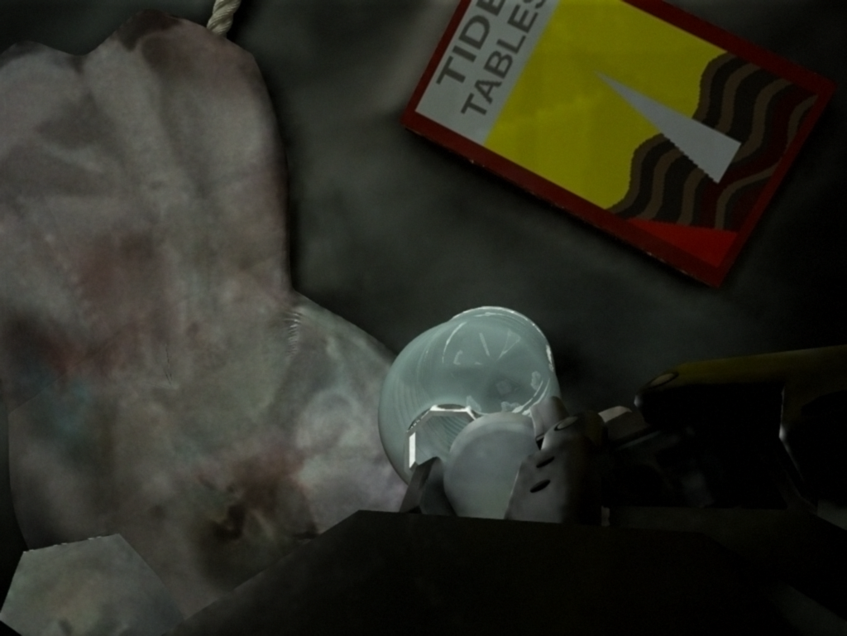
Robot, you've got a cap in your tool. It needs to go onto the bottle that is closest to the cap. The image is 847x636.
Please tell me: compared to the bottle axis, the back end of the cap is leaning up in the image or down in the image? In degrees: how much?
3 degrees down
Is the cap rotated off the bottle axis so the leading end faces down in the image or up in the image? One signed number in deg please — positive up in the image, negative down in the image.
3
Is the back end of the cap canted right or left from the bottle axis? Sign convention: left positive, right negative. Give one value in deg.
-2
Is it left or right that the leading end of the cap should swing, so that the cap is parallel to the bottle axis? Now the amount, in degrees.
2 degrees right
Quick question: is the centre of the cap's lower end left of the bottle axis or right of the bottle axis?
Right
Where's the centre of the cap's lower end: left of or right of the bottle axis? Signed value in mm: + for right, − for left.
15.0
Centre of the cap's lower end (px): [506, 469]
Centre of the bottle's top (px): [448, 455]
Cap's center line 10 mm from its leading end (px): [505, 482]
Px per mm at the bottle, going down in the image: 3.8
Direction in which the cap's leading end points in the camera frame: [0.12, -0.09, 0.99]
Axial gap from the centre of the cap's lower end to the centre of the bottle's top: 4.0 mm
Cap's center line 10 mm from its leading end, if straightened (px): [504, 480]
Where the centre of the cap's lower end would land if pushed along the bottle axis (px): [506, 465]
